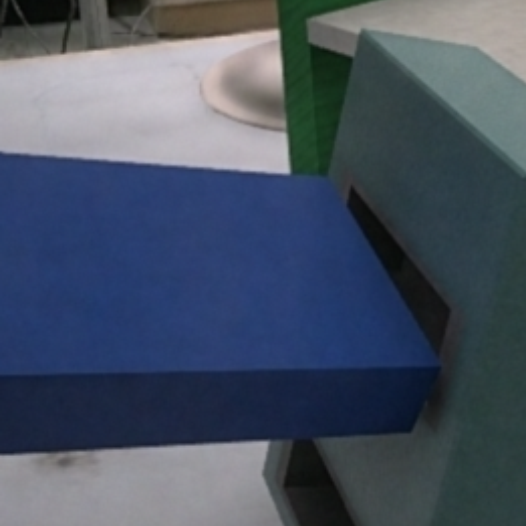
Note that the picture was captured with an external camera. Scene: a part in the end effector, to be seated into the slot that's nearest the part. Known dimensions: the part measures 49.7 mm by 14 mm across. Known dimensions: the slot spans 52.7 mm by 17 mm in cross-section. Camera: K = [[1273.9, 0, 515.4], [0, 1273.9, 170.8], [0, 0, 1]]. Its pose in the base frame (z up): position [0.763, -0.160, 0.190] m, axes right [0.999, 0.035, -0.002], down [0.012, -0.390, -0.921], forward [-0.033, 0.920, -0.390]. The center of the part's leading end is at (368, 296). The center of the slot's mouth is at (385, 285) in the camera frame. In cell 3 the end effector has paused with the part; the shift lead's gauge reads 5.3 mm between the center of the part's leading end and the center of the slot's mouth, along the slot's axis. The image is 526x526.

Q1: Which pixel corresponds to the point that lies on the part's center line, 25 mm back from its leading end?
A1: (225, 294)

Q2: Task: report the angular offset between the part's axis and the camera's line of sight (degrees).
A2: 61

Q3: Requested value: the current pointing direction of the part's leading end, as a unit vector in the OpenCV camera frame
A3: [0.81, 0.07, 0.58]

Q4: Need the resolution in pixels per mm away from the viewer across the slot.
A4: 2.2

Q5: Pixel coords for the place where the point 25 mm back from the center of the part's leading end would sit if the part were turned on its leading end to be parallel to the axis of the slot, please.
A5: (218, 288)

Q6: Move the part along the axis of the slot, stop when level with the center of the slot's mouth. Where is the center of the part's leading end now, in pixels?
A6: (398, 298)

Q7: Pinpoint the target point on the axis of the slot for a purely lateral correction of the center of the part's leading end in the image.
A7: (355, 284)

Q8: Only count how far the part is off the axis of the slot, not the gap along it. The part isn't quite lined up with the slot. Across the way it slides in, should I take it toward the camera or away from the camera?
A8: away

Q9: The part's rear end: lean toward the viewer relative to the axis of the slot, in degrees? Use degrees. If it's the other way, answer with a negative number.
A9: 8

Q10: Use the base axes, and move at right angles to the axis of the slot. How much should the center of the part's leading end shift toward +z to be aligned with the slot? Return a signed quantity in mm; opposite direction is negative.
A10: -1

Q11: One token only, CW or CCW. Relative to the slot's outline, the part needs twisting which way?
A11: CCW

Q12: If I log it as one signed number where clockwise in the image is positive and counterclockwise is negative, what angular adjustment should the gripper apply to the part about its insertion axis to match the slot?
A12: -13°

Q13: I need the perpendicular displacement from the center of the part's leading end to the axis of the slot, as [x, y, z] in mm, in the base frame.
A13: [-2.9, 5.7, -0.7]

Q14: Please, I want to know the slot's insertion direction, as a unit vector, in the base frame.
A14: [0.87, 0.41, -0.27]

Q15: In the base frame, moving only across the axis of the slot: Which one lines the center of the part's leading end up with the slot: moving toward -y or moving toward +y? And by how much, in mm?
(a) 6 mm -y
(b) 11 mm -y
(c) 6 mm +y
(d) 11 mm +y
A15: c

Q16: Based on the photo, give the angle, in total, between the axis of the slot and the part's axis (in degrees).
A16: 8
